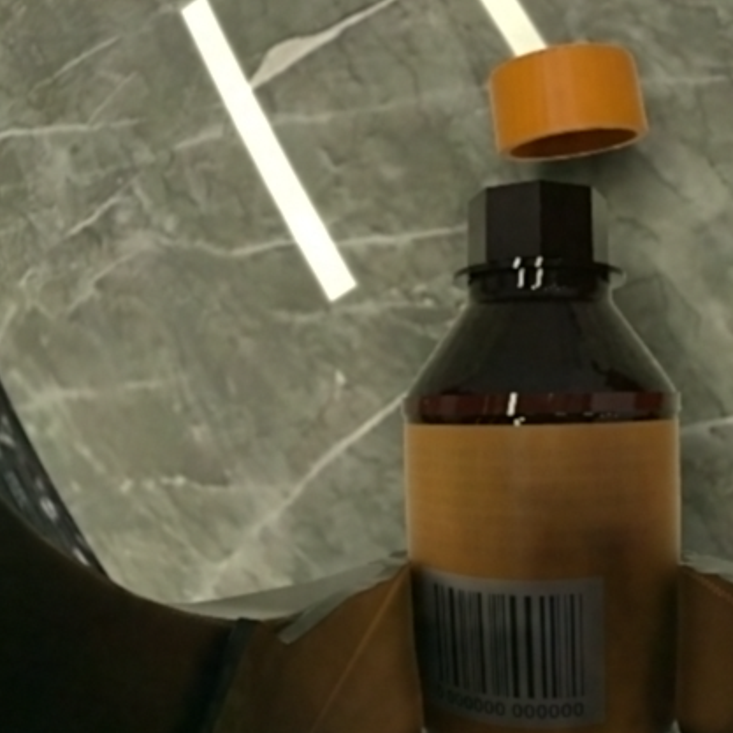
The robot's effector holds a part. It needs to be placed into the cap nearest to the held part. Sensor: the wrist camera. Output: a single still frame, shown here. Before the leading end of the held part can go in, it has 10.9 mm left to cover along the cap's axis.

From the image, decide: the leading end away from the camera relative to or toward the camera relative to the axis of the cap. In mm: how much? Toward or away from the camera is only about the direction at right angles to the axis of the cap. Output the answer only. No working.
toward, 13.1 mm
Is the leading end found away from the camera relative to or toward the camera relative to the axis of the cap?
toward
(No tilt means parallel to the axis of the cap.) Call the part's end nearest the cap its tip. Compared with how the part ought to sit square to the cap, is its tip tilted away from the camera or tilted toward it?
Away from the camera
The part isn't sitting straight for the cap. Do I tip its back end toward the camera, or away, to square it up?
Away
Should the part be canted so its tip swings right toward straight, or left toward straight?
Left
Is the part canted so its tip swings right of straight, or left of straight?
Right
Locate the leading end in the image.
(537, 199)
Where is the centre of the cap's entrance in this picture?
(573, 144)
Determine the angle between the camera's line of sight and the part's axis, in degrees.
73°
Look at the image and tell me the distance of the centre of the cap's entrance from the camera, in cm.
12.8 cm
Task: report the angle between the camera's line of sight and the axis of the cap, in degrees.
80°
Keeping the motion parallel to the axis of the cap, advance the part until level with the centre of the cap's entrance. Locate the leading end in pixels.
(527, 136)
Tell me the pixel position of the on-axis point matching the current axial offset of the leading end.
(582, 200)
